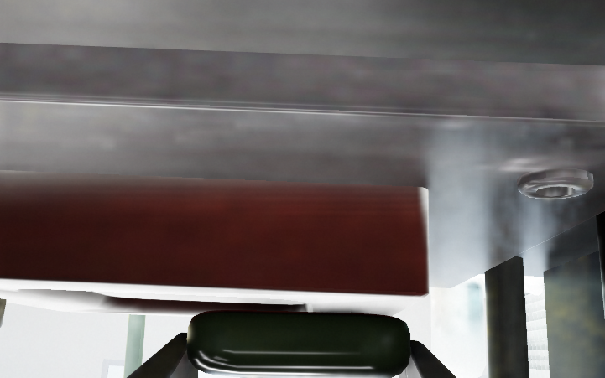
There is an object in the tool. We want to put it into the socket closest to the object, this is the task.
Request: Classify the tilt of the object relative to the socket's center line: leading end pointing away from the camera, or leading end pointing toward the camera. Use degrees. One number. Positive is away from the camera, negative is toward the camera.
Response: 3

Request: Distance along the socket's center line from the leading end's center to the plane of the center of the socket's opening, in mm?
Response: 2.1 mm

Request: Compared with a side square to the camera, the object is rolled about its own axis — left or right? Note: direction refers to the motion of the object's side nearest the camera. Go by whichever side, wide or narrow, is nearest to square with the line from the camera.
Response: left

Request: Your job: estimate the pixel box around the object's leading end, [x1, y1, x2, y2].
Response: [181, 307, 416, 334]

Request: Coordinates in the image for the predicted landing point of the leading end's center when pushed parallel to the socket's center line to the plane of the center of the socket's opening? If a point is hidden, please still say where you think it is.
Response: [302, 312]

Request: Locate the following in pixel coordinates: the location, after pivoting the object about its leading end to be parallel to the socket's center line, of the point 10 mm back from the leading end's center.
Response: [299, 376]

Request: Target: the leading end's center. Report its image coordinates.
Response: [301, 323]

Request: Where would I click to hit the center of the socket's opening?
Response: [188, 306]

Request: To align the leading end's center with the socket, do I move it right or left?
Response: left
